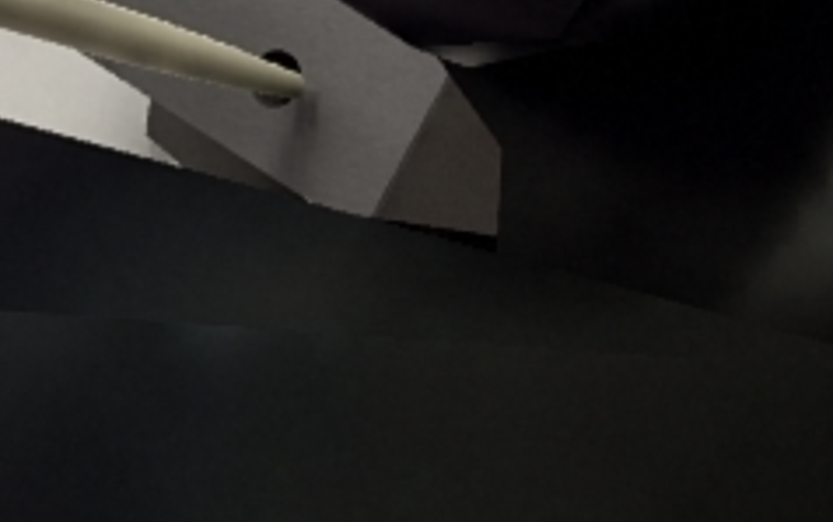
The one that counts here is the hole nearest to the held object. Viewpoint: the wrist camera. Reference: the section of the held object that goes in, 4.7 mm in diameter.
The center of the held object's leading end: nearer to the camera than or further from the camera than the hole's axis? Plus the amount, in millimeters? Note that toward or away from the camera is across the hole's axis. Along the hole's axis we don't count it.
4.0 mm nearer
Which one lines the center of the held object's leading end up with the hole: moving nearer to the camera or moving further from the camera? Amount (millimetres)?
4.0 mm further
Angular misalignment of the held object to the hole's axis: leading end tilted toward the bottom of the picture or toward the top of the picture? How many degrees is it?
0 deg
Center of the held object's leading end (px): (295, 86)
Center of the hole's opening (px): (275, 78)
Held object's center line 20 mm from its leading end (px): (202, 57)
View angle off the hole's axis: 30 deg
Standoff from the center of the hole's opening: 2.1 mm
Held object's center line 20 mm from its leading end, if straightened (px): (203, 59)
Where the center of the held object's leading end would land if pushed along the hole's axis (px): (304, 89)
